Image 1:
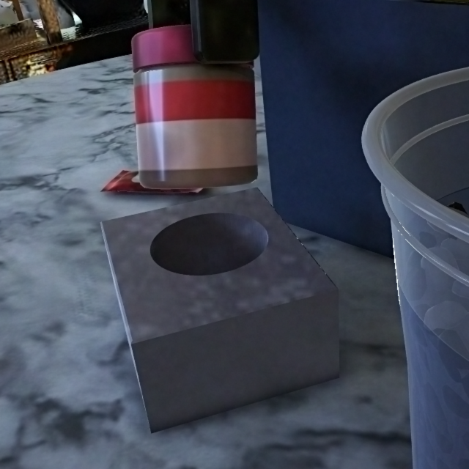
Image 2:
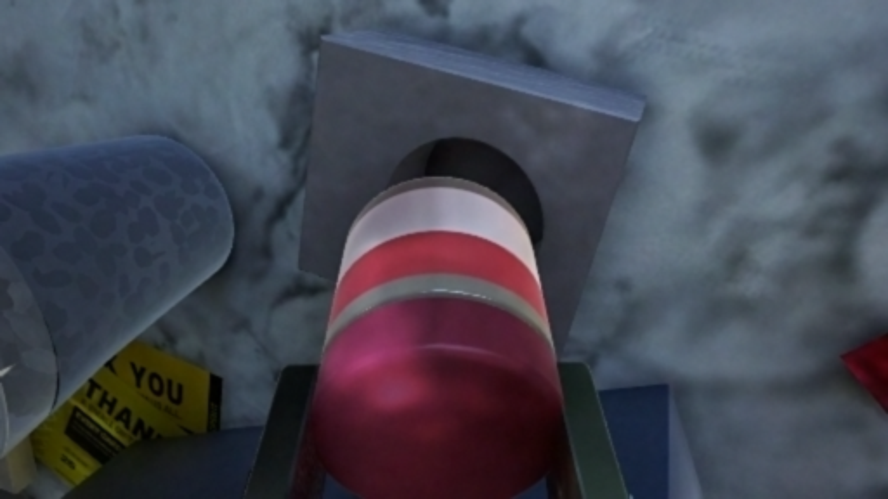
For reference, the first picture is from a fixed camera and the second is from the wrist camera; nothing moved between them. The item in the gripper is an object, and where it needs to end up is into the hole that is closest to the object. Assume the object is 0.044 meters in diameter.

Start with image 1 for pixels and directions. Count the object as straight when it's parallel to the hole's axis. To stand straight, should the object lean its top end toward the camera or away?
toward
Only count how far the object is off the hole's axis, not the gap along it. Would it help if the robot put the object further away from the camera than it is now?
No
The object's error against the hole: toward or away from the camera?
Away
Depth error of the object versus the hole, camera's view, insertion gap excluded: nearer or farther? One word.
farther
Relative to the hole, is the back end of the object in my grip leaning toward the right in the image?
Yes
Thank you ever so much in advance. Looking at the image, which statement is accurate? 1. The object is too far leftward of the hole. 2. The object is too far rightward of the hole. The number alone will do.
1
